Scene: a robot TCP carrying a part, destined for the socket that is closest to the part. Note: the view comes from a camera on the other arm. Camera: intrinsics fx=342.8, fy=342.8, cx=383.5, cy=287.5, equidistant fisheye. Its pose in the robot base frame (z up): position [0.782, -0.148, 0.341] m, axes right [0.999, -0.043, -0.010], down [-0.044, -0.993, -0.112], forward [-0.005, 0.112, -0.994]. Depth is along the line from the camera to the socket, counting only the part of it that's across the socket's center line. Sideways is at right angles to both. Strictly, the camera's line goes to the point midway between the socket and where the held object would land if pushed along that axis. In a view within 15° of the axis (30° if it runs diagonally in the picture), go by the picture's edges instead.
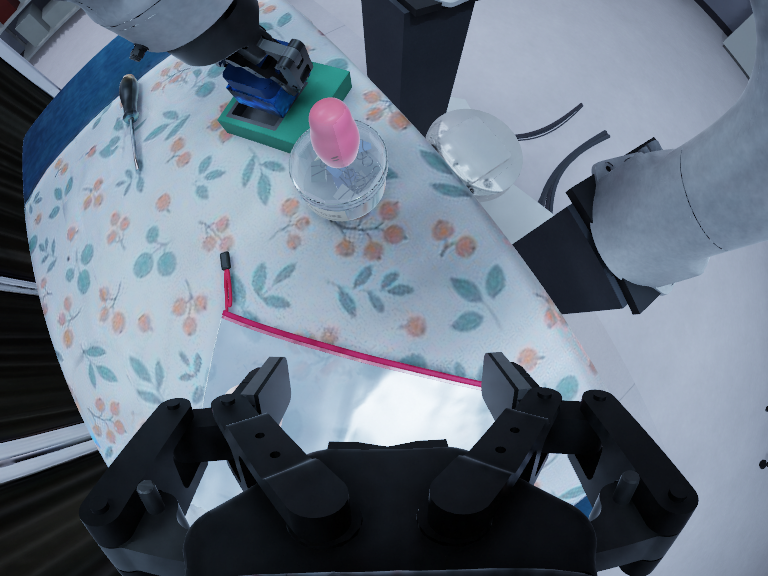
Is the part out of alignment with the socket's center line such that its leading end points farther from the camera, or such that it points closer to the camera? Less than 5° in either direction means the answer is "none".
Farther
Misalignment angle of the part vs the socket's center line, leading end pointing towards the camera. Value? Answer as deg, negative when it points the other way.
-10
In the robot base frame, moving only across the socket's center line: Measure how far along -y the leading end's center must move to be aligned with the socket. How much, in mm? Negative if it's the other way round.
+3.8
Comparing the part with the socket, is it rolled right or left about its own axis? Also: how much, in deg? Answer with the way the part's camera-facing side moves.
2° left
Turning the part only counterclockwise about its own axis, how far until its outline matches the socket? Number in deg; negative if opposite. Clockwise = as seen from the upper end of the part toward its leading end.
+2
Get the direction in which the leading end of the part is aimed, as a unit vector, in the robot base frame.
[-0.01, 0.19, -0.98]
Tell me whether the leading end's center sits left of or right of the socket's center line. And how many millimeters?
13.6 mm right
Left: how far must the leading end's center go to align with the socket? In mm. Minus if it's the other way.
+13.6
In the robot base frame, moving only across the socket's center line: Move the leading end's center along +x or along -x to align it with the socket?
-x
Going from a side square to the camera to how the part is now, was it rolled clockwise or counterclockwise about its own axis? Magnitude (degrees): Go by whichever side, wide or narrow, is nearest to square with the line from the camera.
33° counterclockwise
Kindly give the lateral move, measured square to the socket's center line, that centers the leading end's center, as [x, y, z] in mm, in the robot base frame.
[-13.2, -3.8, 0.0]
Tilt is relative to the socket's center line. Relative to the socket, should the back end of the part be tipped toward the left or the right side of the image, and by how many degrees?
Toward the right side, 4 degrees
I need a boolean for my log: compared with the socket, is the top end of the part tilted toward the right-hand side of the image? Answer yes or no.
no
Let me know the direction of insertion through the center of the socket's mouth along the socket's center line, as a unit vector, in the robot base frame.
[0.00, 0.00, -1.00]
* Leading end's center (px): [274, 87]
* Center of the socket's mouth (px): [266, 98]
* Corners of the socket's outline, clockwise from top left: [259, 74], [302, 84], [274, 126], [231, 113]
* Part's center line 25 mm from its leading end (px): [267, 76]
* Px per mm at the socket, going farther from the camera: 0.6
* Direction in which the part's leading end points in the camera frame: [-0.01, -0.08, 1.00]
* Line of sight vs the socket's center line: 43°
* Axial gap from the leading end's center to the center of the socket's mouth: 13.6 mm
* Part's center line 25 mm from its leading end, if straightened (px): [267, 73]
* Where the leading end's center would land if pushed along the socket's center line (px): [277, 94]
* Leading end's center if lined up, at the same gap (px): [262, 91]
